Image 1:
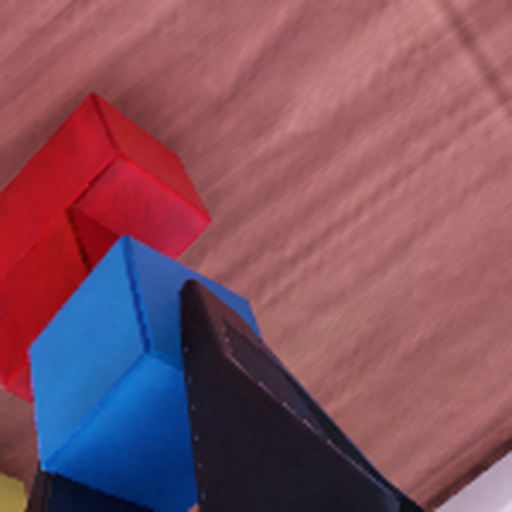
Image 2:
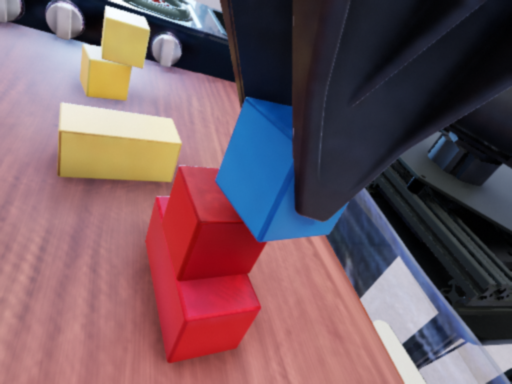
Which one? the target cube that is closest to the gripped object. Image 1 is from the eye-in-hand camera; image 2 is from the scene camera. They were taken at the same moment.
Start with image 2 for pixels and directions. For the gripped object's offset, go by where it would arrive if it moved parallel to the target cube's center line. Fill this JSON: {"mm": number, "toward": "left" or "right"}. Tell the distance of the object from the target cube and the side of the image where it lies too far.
{"mm": 14.9, "toward": "right"}
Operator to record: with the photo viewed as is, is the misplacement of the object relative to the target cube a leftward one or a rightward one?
Rightward
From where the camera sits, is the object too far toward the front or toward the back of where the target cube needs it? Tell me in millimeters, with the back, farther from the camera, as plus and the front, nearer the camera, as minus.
-7.6 mm
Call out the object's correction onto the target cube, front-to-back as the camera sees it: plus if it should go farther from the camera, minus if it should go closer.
+7.6 mm
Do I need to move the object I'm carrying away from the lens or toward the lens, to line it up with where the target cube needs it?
I need to move it away from the lens.
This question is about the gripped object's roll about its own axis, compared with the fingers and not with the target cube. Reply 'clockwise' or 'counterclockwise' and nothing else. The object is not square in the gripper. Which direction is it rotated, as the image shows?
counterclockwise
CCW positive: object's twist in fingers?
+6°
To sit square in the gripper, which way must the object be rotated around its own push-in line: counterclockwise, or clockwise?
It must be rotated clockwise, by 6 degrees.
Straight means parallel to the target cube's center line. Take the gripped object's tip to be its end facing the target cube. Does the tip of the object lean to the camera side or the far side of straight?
It leans to the camera side, by 5°.
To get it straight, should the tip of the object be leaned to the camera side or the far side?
Lean it 5° to the far side.
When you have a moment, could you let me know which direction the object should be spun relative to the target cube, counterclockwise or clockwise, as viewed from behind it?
Clockwise
